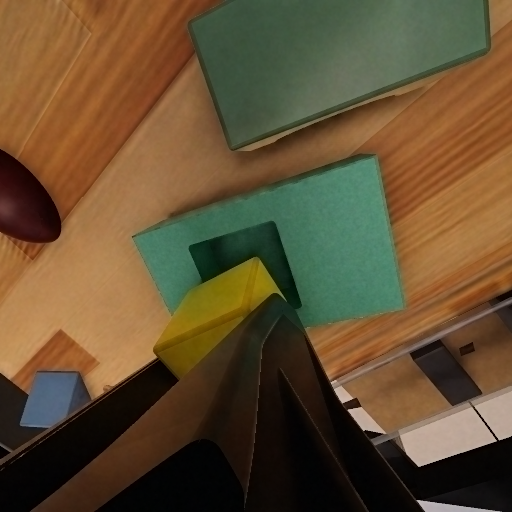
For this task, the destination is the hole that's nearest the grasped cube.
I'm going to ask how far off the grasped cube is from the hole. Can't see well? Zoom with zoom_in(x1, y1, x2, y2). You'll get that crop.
zoom_in(130, 170, 360, 400)
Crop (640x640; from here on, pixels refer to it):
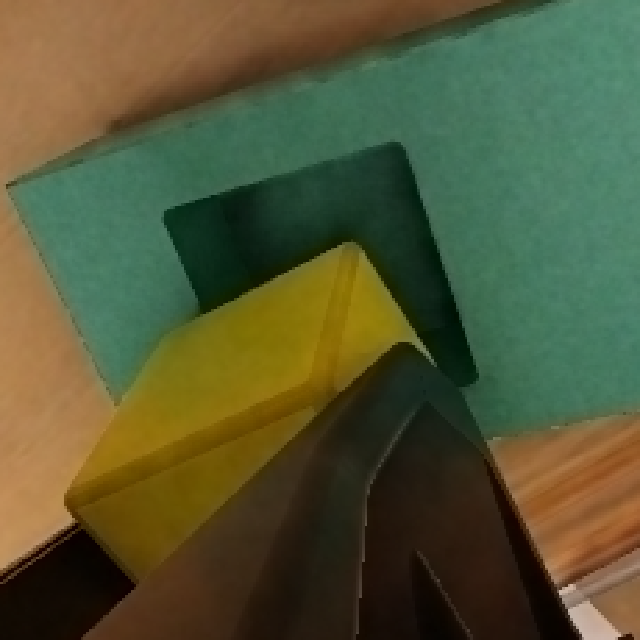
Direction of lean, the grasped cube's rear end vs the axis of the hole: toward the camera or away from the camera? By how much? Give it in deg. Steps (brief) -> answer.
If it were straight, the grasped cube would be seen about 34° from end-on
It's seen about 36° from end-on
Its rear end leans 36 - 34 = 2° away from the camera, so its leading end points toward the camera
=> 2 deg away
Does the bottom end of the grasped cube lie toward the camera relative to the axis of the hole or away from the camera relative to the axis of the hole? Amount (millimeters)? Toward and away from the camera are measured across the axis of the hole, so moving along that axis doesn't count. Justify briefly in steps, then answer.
Leading end at (319, 379), hole at (321, 298)
Gap along the axis ≈ 2.0 mm
Pushed straight in, it lands at (323, 371)
Its miss has a component of 67.7 px away from the camera
Scale that way ≈ 7.0 px/mm
Offset = 67.7 / 7.0 = 9.7 mm
=> 9.7 mm away
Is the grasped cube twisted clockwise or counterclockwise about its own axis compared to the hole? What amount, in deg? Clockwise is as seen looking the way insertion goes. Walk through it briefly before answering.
Across its leading end, its midline runs from (227, 421) to (420, 334)
Matched to the hole, that would run from (216, 404) to (430, 353)
So it's rolled about 12° counterclockwise
=> 12 deg counterclockwise
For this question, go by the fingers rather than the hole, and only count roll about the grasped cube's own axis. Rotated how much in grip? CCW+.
-3°
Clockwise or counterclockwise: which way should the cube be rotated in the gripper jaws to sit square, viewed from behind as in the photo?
Counterclockwise
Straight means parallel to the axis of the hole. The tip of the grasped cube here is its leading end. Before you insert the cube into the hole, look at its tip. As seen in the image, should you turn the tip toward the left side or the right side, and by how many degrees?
The right side, 4 degrees
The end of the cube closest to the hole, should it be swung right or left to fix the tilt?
It should be swung right.
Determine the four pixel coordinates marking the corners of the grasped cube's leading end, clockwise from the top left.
(159, 333), (356, 232), (479, 425), (289, 501)
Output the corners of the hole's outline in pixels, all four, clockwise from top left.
(158, 211), (401, 137), (481, 382), (255, 430)
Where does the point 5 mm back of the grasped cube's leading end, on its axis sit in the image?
(314, 404)
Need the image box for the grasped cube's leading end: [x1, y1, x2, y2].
[159, 232, 479, 501]
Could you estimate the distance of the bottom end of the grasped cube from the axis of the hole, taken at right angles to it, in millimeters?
10.3
